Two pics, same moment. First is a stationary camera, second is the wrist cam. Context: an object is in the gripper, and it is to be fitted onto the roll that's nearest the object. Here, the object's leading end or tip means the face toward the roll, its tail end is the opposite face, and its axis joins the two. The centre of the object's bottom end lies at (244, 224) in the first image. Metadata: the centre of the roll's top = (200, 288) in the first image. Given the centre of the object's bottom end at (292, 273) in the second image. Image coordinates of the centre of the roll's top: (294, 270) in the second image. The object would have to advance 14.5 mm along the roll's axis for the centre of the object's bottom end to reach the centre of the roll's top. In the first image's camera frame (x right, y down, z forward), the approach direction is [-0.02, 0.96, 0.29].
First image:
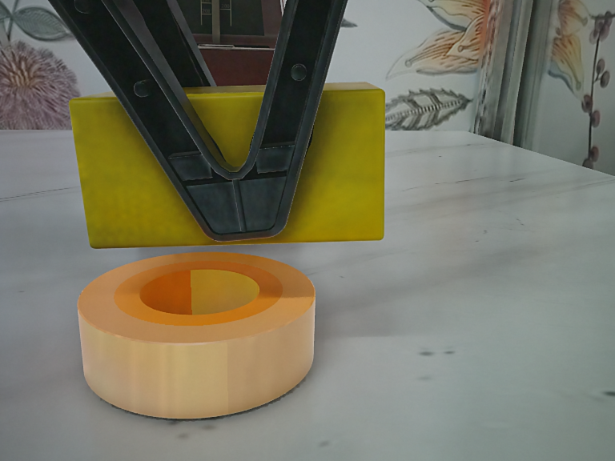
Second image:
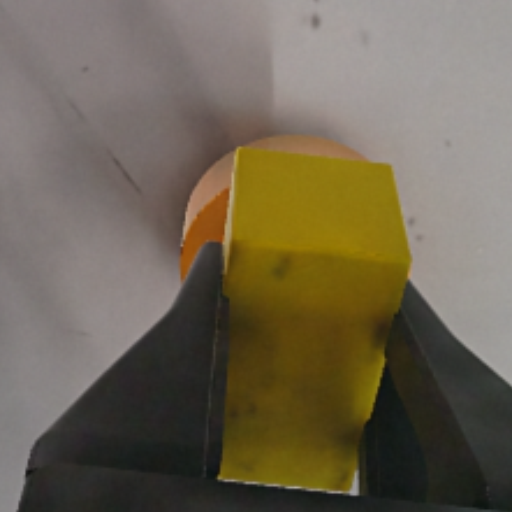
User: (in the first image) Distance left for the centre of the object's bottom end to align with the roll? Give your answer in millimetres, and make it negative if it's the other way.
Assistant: 10
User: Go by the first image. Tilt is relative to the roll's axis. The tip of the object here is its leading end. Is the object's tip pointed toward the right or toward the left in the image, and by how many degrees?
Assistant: Toward the right, 3.1°
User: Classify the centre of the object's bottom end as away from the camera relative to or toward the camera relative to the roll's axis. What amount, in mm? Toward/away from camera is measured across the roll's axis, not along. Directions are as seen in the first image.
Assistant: 1 mm away
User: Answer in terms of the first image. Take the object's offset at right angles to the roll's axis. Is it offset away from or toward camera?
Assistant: Away
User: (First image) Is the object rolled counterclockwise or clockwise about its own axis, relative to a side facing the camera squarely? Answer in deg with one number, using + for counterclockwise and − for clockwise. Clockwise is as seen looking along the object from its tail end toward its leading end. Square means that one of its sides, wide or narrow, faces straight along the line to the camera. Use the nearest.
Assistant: -7.0
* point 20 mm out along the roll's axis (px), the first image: (197, 201)
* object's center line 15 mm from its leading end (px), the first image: (239, 156)
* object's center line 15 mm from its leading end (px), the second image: (294, 323)
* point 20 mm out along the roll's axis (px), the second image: (297, 329)
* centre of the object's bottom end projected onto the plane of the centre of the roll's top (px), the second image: (291, 233)
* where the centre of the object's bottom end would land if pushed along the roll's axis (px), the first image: (244, 286)
